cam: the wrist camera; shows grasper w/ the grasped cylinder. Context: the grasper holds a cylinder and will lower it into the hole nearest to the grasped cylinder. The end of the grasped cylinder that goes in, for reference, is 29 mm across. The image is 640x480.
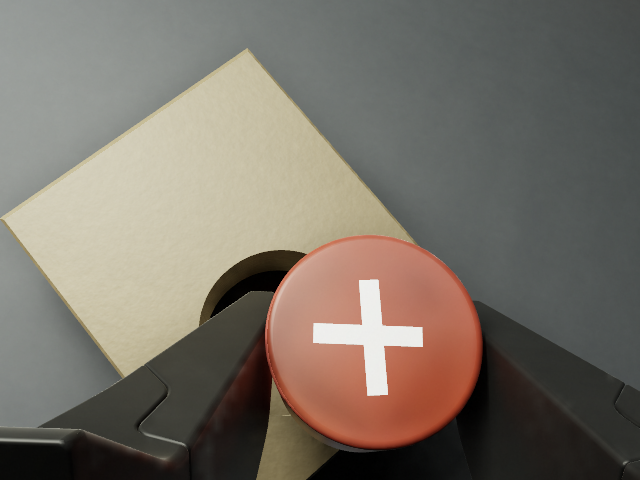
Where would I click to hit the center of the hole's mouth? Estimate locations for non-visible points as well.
(283, 330)
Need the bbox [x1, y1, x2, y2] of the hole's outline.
[198, 250, 365, 415]
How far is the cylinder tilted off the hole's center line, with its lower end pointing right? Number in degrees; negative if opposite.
3
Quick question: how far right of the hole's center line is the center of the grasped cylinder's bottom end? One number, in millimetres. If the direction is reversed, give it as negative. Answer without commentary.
13
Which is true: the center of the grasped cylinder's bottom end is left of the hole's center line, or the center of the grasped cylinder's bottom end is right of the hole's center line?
Right
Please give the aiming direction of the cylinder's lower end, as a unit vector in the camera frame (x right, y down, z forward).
[-0.04, 0.32, 0.95]
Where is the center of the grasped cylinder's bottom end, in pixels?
(356, 367)
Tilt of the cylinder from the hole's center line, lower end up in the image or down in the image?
Down
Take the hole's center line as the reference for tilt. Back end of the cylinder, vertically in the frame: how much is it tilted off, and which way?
4°, up
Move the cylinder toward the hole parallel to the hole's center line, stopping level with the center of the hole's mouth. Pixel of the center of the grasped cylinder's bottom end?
(351, 370)
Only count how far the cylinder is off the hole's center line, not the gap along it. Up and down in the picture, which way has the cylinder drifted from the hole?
Down
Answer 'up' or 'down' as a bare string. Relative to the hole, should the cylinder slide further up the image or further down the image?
up
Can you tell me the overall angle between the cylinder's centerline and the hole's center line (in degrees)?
5
